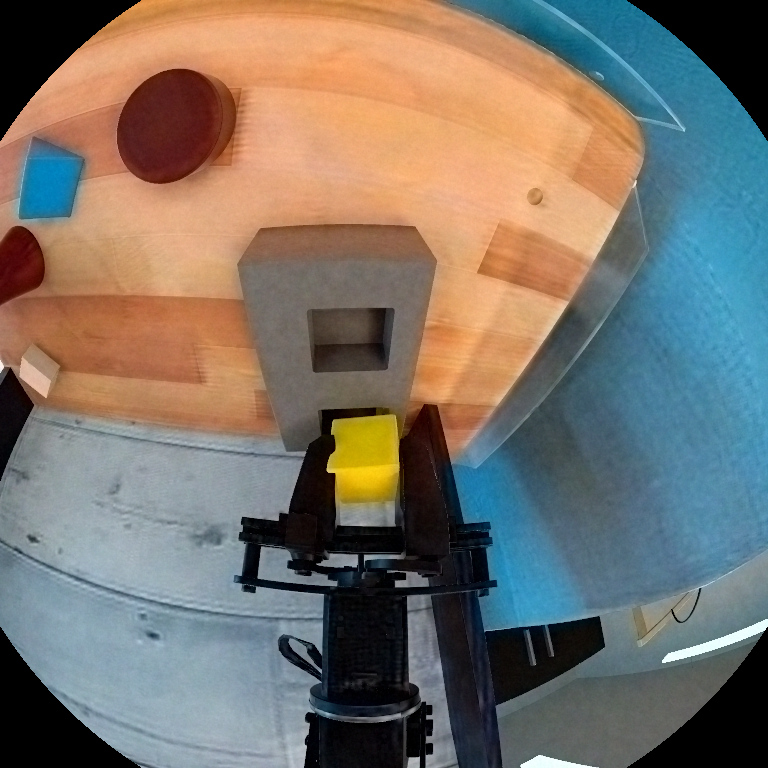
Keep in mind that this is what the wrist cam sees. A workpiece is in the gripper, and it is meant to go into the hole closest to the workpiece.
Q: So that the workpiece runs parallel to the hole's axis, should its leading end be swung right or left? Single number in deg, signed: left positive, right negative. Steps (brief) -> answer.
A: Leading end at [368, 436]
20 mm back along its center line: [367, 471]
If it were straight, that would be at [372, 474]
The difference has a component of 4.7 px left
At about 2.31 px/mm, that's 4.7 / 2.31 = 2.0 mm
Its back end leans asin(2.0 / 20) = 6° that way, so its leading end points right
So: 6

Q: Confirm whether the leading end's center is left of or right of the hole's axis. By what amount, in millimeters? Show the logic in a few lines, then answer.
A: Leading end at [368, 436], hole at [350, 427]
Gap along the axis ≈ 5.5 mm
Pushed straight in, it lands at [367, 426]
Its miss has a component of 16.4 px right
Scale that way ≈ 2.08 px/mm
Offset = 16.4 / 2.08 = 7.9 mm
So: Right, 7.9 mm

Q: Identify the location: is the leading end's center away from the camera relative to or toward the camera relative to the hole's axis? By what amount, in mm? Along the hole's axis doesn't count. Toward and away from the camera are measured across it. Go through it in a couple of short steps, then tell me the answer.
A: Leading end at [368, 436], hole at [350, 427]
Gap along the axis ≈ 5.5 mm
Pushed straight in, it lands at [367, 426]
Its miss has a component of 0.9 px away from the camera
Scale that way ≈ 1.19 px/mm
Offset = 0.9 / 1.19 = 0.8 mm
So: Away, 0.8 mm

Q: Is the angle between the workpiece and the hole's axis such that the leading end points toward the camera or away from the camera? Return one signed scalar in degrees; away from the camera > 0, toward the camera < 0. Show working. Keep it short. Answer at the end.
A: If it were straight, the workpiece would be seen about 57° from end-on
It's seen about 50° from end-on
Its back end leans 57 - 50 = 7° toward the camera, so its leading end points away from the camera
So: 7

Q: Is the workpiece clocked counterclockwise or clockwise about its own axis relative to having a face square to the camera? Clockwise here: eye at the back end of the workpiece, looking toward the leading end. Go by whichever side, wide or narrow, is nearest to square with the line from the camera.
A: Counterclockwise

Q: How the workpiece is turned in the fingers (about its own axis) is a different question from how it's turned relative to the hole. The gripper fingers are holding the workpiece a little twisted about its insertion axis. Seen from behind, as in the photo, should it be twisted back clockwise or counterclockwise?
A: Clockwise

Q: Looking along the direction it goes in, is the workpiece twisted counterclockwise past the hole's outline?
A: Yes.
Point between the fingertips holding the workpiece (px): [368, 446]
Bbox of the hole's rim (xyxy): [317, 407, 383, 444]
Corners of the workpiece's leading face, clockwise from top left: [332, 418], [395, 412], [400, 451], [344, 456]
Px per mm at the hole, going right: 2.1
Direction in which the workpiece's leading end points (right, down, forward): [-0.02, -0.64, 0.77]
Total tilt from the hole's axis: 9°
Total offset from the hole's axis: 7.9 mm
